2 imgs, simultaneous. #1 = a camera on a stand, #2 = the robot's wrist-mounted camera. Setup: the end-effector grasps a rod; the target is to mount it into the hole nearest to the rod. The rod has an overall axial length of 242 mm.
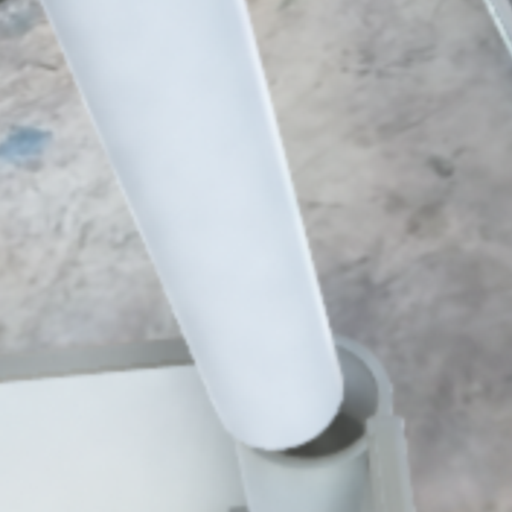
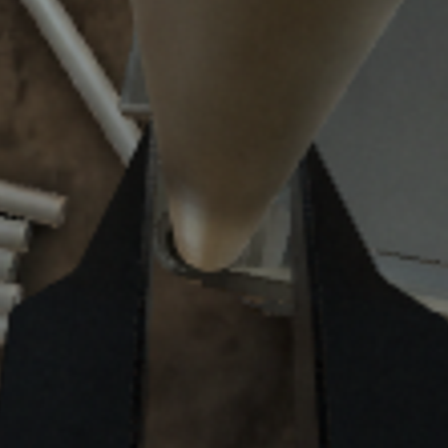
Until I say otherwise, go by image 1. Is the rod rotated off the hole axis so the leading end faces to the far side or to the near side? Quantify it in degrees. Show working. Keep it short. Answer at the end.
If it were straight, the rod would be seen about 32° from end-on
It's seen about 32° from end-on
Its back end leans 32 - 32 = 0°
Final answer: 0°
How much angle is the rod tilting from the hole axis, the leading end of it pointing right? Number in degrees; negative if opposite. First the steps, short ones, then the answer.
Leading end at (279, 393)
50 mm back along its center line: (170, 71)
If it were straight, that would be at (231, 55)
The difference has a component of 62.9 px left
At about 12.71 px/mm, that's 62.9 / 12.71 = 4.9 mm
Its back end leans asin(4.9 / 50) = 6° that way, so its leading end points right
Final answer: +6
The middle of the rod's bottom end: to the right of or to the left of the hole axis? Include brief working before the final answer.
Leading end at (279, 393), hole at (310, 397)
Gap along the axis ≈ 2.0 mm
Pushed straight in, it lands at (281, 402)
Its miss has a component of 29.6 px left
Scale that way ≈ 8.99 px/mm
Offset = 29.6 / 8.99 = 3.3 mm
Final answer: Left
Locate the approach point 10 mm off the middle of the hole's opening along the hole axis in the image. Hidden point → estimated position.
(304, 347)
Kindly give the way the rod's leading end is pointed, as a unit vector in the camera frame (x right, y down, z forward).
[0.15, 0.53, 0.83]
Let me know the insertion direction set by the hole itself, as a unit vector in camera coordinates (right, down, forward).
[0.06, 0.56, 0.83]
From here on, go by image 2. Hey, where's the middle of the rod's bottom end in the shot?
(210, 234)
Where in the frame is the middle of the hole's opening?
(194, 233)
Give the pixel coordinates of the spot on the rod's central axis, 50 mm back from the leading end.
(214, 211)
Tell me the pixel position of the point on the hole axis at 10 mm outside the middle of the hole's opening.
(189, 229)
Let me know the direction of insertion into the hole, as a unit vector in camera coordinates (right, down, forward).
[0.15, 0.15, 0.98]
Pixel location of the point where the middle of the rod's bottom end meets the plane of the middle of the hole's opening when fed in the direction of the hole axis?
(211, 235)
